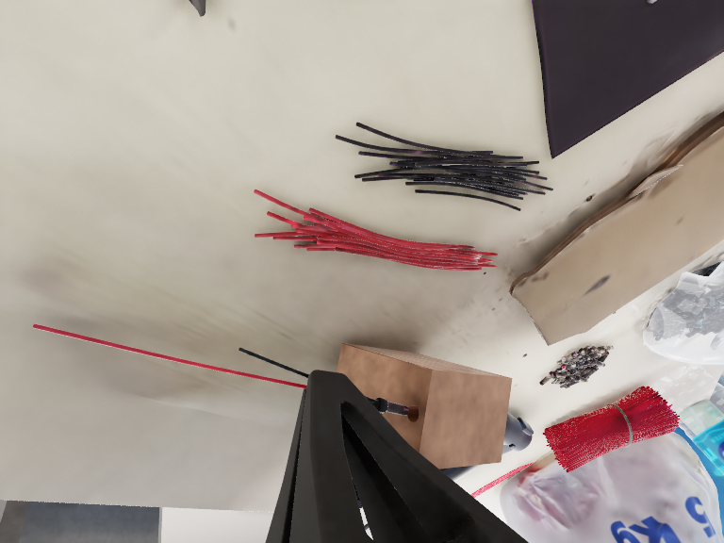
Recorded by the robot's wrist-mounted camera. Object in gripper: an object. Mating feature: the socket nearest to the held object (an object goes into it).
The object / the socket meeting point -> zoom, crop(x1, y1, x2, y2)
crop(340, 360, 440, 460)
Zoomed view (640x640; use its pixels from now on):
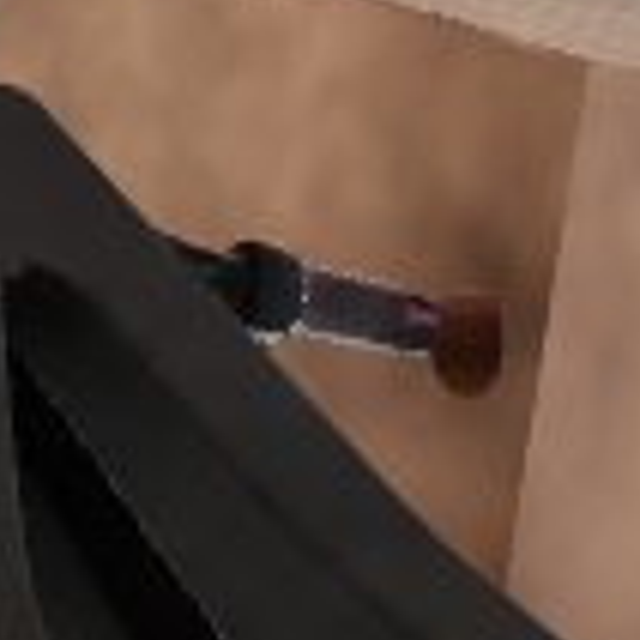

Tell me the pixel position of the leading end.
(429, 327)

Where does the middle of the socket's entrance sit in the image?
(468, 340)

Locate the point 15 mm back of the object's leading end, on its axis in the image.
(232, 280)

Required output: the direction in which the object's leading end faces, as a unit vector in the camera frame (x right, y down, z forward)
[0.84, 0.34, 0.43]

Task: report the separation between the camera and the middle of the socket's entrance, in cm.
16.7 cm

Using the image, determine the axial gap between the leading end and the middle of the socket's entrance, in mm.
3 mm

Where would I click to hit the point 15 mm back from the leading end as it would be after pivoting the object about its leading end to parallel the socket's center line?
(245, 324)

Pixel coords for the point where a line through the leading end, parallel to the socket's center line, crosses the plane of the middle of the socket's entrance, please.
(461, 328)

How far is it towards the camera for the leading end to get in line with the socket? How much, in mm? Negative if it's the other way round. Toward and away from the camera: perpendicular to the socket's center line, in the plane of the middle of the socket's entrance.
1

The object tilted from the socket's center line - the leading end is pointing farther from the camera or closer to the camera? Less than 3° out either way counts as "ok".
Closer

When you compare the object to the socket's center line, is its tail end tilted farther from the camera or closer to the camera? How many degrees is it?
Farther, 5.8°

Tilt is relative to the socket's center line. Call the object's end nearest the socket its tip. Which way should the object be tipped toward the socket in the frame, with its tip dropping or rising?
rising

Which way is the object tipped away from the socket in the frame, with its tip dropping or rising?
dropping
